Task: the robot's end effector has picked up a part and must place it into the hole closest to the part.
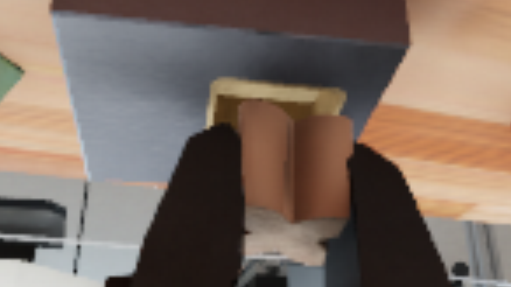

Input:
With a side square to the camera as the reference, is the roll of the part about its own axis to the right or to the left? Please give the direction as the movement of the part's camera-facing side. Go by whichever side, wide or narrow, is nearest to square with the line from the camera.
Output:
Right
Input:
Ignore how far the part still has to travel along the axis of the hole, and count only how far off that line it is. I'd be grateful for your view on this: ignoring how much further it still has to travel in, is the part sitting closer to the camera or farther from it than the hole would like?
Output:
closer
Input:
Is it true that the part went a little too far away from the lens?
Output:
No
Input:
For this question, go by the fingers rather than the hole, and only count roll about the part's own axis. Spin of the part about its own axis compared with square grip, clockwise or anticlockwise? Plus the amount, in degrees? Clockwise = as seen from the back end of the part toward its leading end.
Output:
Clockwise, 3°
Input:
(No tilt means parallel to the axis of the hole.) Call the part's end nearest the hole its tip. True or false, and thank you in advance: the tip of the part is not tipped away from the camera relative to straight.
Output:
False
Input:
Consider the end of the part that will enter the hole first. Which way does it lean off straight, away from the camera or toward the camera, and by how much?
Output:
Away from the camera, 4°
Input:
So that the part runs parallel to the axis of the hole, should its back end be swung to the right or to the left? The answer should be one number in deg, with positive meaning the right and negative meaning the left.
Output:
2
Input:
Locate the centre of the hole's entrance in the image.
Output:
(273, 119)
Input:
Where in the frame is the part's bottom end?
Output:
(286, 139)
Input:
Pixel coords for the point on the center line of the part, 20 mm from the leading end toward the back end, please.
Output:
(285, 218)
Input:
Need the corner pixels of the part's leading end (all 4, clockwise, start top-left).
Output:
(242, 96), (357, 116), (322, 174), (221, 159)
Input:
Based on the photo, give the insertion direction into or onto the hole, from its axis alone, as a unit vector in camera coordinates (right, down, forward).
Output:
[-0.04, -0.90, 0.44]
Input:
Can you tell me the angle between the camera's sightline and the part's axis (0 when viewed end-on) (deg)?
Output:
57°
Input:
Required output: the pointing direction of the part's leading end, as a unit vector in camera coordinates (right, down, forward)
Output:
[0.00, -0.86, 0.51]
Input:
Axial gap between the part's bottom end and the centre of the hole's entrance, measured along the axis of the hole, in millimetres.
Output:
8 mm
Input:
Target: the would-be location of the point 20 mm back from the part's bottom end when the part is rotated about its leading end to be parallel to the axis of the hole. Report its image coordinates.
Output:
(288, 221)
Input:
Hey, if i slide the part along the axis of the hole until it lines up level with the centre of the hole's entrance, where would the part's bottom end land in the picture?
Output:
(285, 108)
